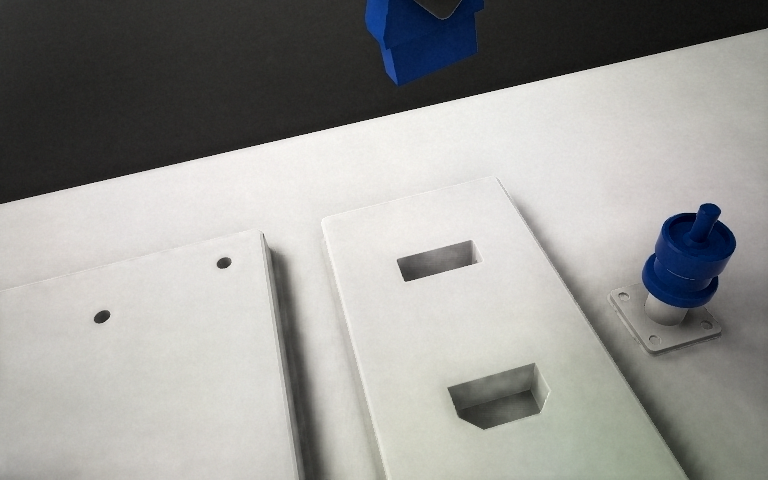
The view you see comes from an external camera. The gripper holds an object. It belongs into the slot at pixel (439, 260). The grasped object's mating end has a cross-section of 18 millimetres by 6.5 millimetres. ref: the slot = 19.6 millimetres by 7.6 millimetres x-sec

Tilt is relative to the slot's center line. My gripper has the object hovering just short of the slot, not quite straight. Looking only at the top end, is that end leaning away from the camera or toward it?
Toward the camera.
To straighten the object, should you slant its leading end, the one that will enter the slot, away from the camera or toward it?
toward
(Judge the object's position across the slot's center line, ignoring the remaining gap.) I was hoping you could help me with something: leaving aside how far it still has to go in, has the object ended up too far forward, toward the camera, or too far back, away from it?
back
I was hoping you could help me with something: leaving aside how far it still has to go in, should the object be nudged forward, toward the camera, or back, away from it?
forward
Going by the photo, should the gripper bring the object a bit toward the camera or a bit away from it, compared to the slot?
A bit toward the camera, 17 mm.
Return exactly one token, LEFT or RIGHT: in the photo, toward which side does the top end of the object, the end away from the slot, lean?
LEFT
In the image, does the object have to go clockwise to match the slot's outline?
Yes.
